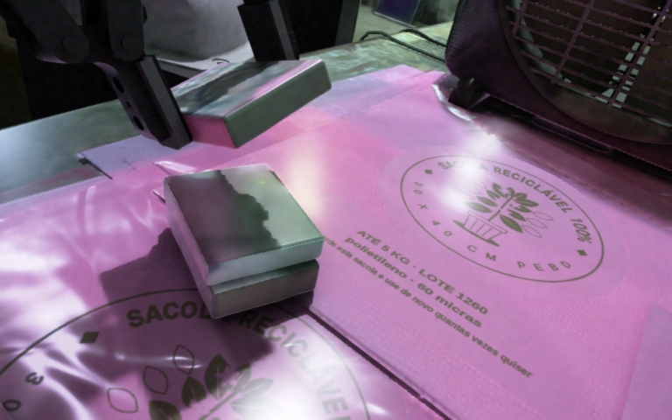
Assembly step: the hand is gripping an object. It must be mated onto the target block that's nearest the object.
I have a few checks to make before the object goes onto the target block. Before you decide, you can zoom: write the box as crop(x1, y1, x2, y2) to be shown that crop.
crop(130, 10, 460, 340)
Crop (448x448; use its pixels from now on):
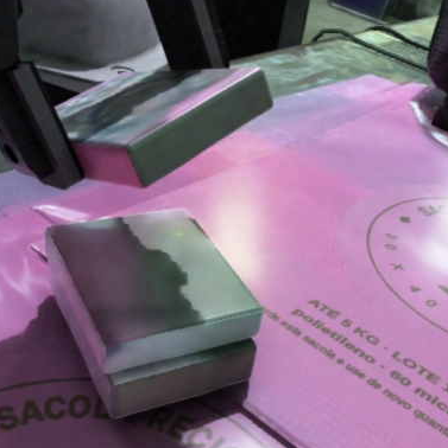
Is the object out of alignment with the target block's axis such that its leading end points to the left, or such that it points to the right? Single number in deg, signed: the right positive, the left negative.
27
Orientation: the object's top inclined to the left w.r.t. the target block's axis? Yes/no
yes
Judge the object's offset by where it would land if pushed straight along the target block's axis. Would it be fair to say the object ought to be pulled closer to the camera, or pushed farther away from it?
pulled
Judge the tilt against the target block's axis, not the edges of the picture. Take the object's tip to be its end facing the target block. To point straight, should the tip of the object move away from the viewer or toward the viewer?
away
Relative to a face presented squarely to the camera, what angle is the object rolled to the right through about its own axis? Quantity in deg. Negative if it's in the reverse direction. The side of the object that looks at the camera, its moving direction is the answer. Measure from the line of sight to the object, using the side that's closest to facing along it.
29
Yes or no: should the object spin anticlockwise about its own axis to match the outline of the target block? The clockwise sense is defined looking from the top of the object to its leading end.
no
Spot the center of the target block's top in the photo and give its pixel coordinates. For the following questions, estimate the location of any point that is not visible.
(151, 265)
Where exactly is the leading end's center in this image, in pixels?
(140, 140)
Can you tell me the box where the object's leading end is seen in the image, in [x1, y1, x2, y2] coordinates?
[18, 104, 277, 193]
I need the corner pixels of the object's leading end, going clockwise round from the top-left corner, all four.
(18, 169), (137, 104), (277, 107), (144, 193)
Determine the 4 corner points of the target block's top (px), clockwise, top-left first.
(42, 224), (186, 205), (267, 308), (104, 347)
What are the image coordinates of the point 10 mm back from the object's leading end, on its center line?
(128, 112)
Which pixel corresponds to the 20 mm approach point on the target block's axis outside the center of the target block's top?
(156, 220)
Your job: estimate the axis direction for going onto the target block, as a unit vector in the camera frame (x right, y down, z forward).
[-0.19, 0.79, 0.58]
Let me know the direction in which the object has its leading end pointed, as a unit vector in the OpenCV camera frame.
[0.28, 0.81, 0.51]
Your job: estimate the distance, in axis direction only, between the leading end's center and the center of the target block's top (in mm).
47 mm
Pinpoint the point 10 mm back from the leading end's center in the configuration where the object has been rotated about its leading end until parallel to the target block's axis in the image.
(142, 112)
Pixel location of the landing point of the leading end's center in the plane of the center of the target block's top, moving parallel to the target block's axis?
(132, 251)
